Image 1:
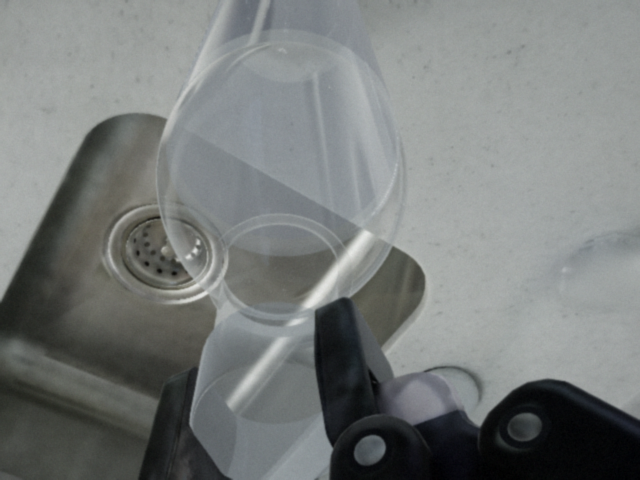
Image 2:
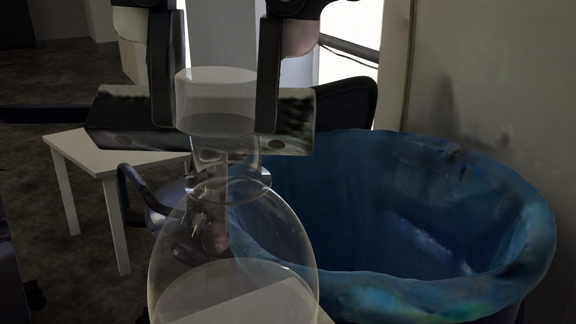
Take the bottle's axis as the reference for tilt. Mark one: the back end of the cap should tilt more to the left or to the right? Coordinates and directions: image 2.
left
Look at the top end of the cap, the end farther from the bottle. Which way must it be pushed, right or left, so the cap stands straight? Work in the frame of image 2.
Left
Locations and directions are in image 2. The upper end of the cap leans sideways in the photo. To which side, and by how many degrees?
Right, 4°
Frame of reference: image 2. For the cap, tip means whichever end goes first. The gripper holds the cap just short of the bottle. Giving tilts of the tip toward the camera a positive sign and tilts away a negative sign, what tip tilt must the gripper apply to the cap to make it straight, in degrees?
-4°
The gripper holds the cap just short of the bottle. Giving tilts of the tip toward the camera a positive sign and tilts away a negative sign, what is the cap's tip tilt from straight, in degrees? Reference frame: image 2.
+4°
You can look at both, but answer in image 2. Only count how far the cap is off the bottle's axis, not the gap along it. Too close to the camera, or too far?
Too close.
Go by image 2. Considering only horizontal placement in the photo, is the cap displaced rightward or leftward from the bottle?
It's displaced leftward.
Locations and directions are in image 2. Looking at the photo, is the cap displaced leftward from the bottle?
Yes
